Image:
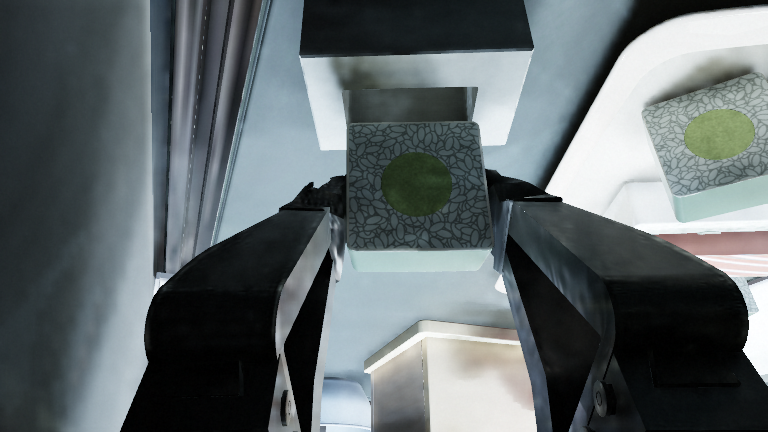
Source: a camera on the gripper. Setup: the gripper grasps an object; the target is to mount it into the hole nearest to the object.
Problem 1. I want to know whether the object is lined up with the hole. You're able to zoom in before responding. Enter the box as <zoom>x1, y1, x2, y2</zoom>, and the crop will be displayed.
<zoom>300, 60, 590, 350</zoom>
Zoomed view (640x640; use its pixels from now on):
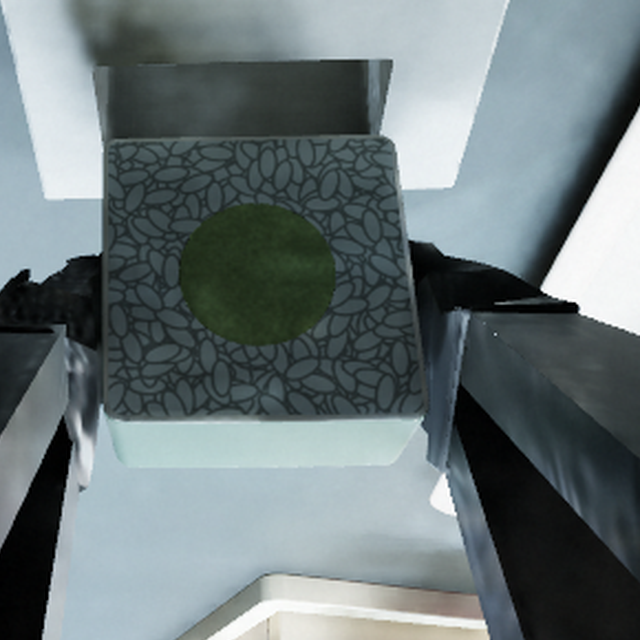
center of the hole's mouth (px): (241, 120)
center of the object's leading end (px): (245, 173)
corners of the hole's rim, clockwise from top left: (91, 66), (394, 57), (373, 168), (106, 176)
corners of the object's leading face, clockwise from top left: (102, 136), (395, 131), (372, 206), (114, 210)
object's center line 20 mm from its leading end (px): (250, 313)
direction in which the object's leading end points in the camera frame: [-0.01, -0.94, 0.34]
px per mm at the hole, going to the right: 7.4
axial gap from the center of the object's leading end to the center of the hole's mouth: 7.6 mm
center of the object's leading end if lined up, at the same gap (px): (243, 165)
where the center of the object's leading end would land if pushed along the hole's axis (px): (243, 129)

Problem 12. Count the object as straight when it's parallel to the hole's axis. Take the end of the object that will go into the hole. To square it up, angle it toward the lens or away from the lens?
Away from the lens

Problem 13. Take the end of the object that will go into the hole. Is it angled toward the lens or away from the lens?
Toward the lens

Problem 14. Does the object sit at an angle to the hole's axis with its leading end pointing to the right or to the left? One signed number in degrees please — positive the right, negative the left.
0.9

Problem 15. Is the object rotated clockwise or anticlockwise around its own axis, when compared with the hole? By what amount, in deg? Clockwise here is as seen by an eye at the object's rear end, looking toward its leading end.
0.6° clockwise

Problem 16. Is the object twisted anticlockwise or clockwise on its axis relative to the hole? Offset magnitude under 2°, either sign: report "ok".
ok

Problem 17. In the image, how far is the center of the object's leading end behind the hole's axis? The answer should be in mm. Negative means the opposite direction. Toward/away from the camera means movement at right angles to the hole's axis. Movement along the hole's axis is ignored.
1.7

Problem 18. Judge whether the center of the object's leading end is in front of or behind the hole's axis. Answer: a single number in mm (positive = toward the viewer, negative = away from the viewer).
-1.7
